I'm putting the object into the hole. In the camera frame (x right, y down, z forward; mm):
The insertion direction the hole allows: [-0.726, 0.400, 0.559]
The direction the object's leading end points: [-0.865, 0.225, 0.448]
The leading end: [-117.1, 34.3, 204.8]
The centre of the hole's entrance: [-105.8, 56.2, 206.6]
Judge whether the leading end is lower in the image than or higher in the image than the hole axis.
Higher
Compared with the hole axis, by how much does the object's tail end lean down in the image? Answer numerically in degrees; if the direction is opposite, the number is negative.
+4.5
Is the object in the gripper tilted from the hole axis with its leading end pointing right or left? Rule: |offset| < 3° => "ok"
Left
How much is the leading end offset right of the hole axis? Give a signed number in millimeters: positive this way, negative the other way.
-18.1
